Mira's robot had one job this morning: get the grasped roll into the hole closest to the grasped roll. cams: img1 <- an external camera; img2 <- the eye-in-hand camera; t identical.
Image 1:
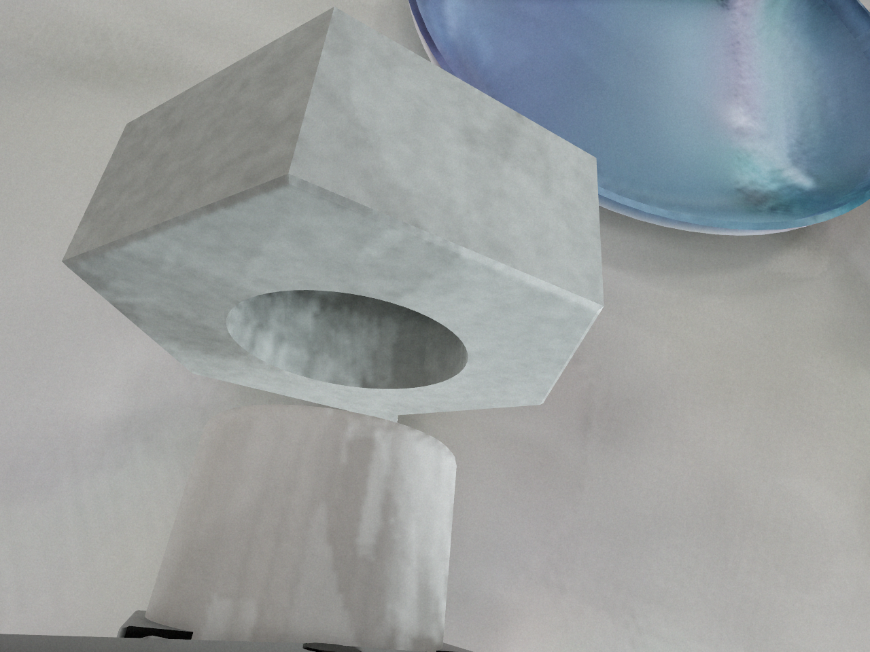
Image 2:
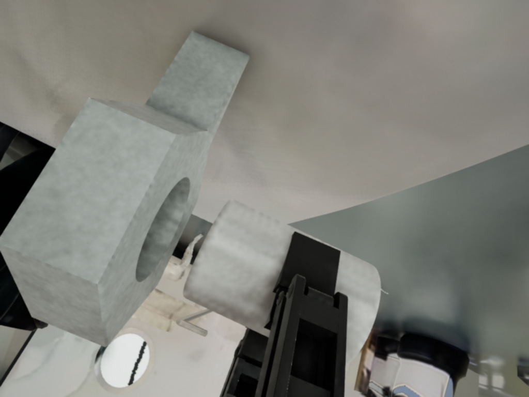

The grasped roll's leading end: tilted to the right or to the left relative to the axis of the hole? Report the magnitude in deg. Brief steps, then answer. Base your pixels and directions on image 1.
Leading end at [335, 444]
20 mm back along its center line: [310, 577]
If it were straight, that would be at [311, 577]
The difference has a component of 1.6 px to the left
At about 6.84 px/mm, that's 1.6 / 6.84 = 0.2 mm
Its back end leans asin(0.2 / 20) = 1° that way, so its leading end points to the right
So: 1 degree right

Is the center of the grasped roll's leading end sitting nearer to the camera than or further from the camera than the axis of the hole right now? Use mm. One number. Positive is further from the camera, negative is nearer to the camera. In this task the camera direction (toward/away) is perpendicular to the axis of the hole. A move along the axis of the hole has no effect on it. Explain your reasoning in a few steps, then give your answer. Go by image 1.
Image 1: leading end at [335, 444], hole at [349, 349]
Image 2: leading end at [207, 245], hole at [165, 228]
Let g be the gap along the axis, d the offset away from image 1's camera, and s the offset to the right in image 1
s ≈ 0.4 mm
In image 1 it looks 15.9 mm out along the axis: 0.93 g + 0.37 d = 15.9
In image 2 it looks -0.1 mm across the axis (down is positive): -0.96 d - 0.29 s = -0.1
Solving: g = 17.1 mm, d = 0.0 mm
So: 0.0

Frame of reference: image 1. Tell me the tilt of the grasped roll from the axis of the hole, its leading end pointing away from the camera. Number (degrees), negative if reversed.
3
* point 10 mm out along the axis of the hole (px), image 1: [340, 402]
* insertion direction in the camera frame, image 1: [0.09, -0.90, 0.43]
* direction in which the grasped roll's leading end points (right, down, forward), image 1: [0.10, -0.88, 0.47]
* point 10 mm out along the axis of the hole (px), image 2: [189, 238]
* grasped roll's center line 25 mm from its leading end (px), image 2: [266, 273]
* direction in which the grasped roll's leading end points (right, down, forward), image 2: [-0.90, -0.43, 0.00]
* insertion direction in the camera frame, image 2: [-0.92, -0.39, -0.01]
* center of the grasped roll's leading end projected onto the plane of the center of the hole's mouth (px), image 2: [165, 228]
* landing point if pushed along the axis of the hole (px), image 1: [351, 349]
